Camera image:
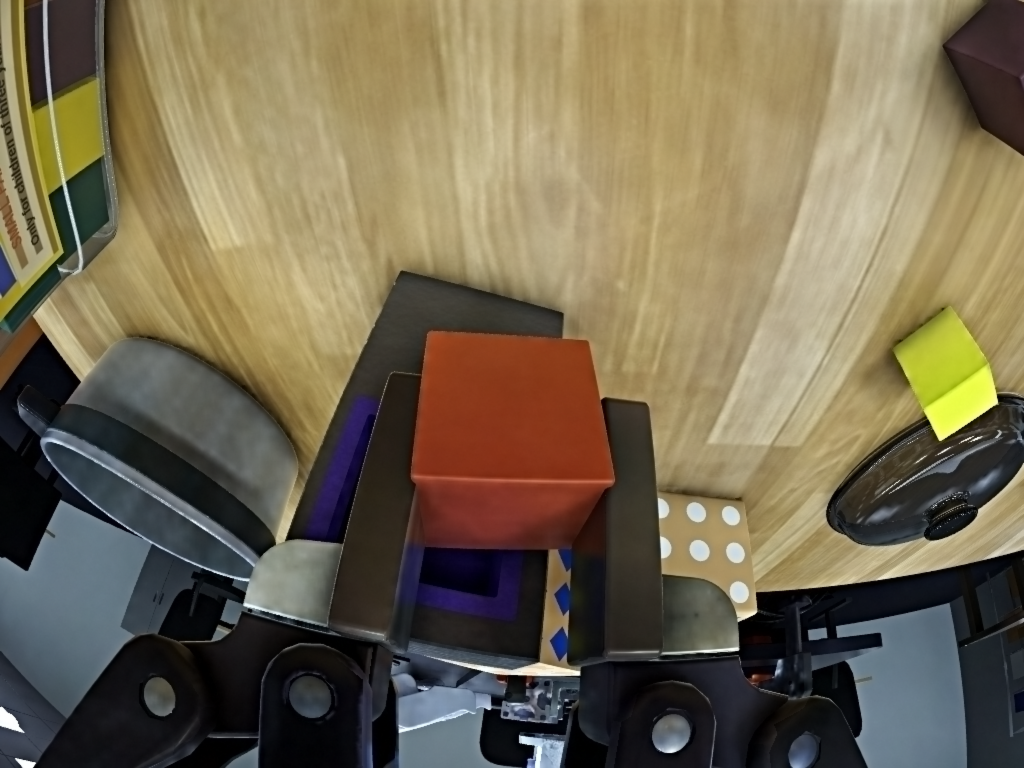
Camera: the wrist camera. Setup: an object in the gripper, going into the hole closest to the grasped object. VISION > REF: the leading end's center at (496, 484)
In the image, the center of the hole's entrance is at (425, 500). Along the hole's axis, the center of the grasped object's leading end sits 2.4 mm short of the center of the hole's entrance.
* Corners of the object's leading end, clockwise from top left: (430, 423), (559, 428), (571, 550), (421, 547)
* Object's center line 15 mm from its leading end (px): (505, 438)
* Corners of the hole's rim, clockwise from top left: (368, 413), (516, 450), (497, 598), (319, 556)
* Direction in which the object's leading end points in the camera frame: [-0.11, 0.64, 0.76]
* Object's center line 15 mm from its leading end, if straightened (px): (518, 440)
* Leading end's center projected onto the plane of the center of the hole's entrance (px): (493, 489)
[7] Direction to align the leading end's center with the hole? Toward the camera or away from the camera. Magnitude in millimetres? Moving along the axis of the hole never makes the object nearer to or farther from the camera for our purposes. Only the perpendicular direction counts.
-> 6.9 mm toward
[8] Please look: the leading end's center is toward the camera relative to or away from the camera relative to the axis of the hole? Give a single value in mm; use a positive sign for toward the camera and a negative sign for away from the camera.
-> -6.9
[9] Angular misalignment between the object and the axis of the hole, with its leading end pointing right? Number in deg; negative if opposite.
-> +8
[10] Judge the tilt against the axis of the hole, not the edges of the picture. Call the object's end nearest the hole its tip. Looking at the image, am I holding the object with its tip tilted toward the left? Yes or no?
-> No
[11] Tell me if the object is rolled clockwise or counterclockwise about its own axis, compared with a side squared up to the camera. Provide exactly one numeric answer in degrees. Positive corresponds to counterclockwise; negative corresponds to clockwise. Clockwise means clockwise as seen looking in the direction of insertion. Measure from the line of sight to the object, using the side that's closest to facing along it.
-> +10
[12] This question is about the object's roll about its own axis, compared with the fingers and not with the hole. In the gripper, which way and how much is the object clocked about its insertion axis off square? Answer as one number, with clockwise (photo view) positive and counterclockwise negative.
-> -6°
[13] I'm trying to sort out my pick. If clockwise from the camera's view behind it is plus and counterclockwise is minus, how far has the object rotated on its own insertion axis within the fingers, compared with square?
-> -6°
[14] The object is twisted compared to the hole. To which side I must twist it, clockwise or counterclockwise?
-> Clockwise
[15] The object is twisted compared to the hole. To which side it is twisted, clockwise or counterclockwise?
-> Counterclockwise
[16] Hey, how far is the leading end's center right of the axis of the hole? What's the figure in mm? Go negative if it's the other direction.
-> +10.8
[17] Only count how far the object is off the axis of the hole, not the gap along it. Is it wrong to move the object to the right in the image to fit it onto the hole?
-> Yes
